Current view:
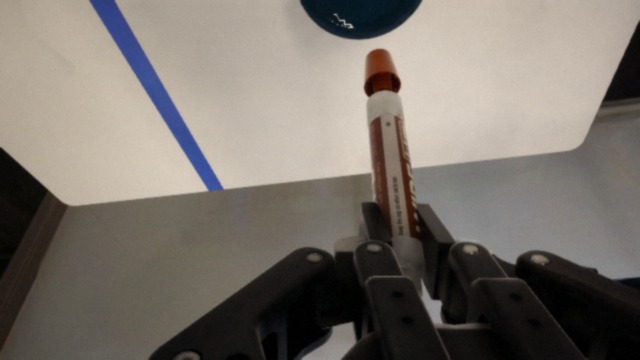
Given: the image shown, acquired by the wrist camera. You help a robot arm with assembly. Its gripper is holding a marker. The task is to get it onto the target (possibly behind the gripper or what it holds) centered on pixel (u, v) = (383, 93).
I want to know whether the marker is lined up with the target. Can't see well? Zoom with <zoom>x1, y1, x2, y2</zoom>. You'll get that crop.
<zoom>340, 60, 440, 160</zoom>
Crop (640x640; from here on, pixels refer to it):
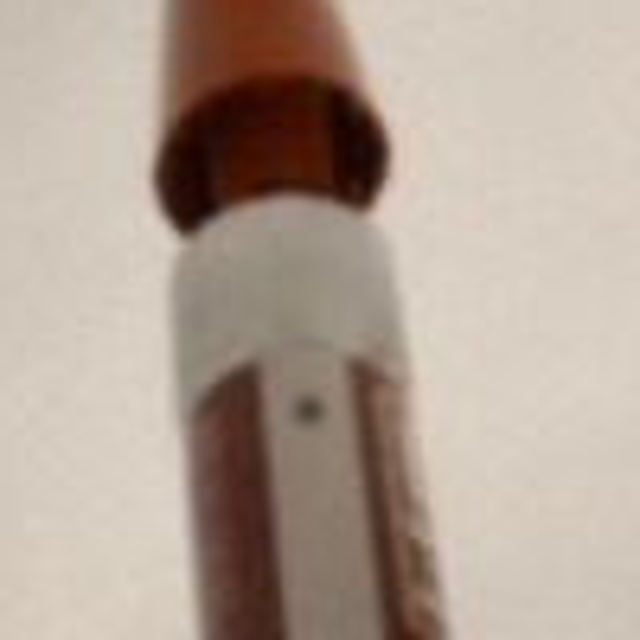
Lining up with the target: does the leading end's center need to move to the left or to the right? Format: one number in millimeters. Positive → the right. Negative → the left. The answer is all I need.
0.6
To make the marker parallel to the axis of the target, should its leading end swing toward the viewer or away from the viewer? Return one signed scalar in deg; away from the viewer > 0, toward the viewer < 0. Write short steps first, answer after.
Leading end at [280, 281]
30 mm back along its center line: [312, 564]
If it were straight, that would be at [320, 556]
The difference has a component of 7.8 px away from the viewer
At about 9.59 px/mm, that's 7.8 / 9.59 = 0.8 mm
Its tail end leans asin(0.8 / 30) = 2° that way, so its leading end points toward the viewer
=> 2
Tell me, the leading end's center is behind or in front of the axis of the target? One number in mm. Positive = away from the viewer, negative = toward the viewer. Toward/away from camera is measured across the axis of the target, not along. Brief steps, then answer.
Leading end at [280, 281], target at [278, 216]
Gap along the axis ≈ 2.7 mm
Pushed straight on, it lands at [277, 259]
Its miss has a component of 42.1 px away from the viewer
Scale that way ≈ 9.9 px/mm
Offset = 42.1 / 9.9 = 4.3 mm
=> 4.3
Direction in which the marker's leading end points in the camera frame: [0.02, -0.79, 0.61]
